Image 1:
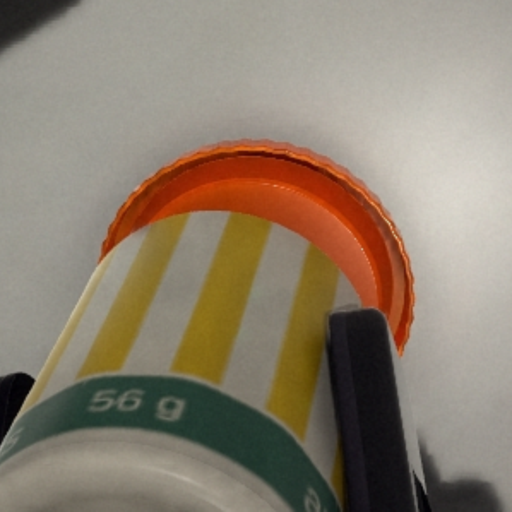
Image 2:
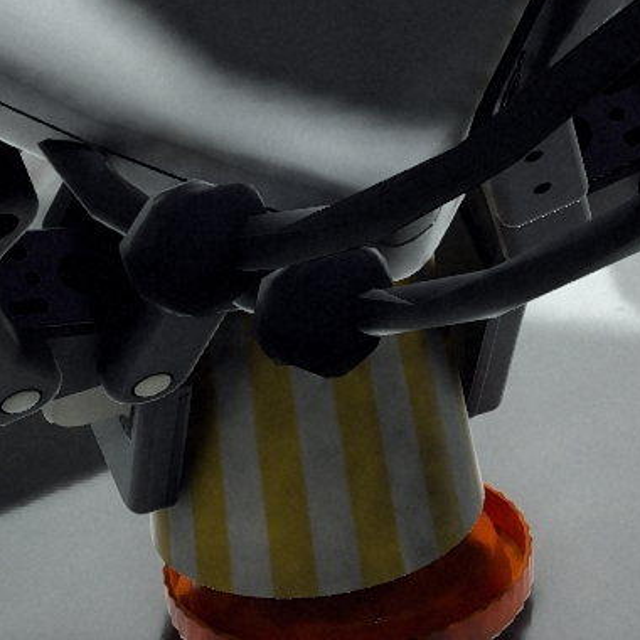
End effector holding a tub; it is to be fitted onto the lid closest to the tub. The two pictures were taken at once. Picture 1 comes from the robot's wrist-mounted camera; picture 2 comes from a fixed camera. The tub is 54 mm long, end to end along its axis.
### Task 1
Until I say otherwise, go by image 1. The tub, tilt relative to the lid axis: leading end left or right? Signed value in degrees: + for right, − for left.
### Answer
2
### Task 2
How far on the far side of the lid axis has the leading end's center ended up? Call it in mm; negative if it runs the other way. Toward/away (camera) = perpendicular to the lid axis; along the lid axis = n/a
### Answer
5.2
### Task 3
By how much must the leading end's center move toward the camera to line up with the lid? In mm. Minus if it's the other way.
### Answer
5.2
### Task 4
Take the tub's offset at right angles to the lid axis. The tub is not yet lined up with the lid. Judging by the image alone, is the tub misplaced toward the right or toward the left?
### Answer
Toward the left
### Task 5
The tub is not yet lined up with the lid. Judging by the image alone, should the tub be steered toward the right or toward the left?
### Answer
Toward the right
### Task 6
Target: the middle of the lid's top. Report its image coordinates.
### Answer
(250, 303)
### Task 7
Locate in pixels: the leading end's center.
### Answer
(220, 353)
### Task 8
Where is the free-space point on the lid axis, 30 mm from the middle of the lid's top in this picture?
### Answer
(227, 405)
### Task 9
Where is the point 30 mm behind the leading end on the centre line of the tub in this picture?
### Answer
(181, 471)
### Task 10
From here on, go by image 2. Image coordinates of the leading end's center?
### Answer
(317, 510)
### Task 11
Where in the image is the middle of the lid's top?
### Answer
(346, 545)
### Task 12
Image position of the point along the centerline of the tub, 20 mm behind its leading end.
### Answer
(300, 383)
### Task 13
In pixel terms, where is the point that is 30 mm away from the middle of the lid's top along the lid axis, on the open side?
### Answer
(327, 357)
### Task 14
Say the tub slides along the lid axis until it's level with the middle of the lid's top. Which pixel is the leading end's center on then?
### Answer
(322, 565)
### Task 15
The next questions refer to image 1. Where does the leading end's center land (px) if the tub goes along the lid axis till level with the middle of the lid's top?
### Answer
(227, 327)
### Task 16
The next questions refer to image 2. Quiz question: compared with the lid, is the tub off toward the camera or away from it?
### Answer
Toward it
